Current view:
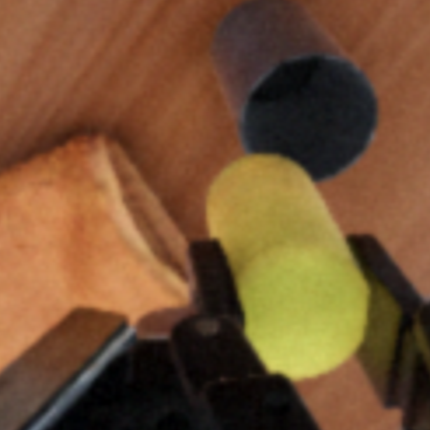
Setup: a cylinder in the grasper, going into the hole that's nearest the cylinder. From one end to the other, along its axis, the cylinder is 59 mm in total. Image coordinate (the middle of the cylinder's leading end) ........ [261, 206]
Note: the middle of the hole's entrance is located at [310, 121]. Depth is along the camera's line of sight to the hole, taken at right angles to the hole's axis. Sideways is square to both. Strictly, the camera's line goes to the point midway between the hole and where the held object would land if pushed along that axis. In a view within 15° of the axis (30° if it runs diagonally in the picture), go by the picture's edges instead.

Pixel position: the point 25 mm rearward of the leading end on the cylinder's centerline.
[275, 245]
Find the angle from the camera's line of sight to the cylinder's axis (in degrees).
23°
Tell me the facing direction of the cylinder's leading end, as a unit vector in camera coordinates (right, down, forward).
[0.05, -0.37, 0.93]
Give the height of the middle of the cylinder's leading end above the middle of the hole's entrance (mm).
34 mm
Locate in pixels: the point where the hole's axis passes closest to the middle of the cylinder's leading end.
[342, 177]
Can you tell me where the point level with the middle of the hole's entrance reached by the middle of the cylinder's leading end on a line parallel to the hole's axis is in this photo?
[239, 147]
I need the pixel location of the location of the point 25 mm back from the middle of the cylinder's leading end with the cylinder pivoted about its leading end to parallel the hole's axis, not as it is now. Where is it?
[281, 261]
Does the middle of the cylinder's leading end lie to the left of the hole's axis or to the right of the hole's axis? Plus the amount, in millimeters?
Left, 23 mm
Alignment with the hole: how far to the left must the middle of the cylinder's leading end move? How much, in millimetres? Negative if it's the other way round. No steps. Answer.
-23
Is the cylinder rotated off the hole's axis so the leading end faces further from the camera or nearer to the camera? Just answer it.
Further
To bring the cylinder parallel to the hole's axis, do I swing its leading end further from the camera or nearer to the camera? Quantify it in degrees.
Nearer, 11°
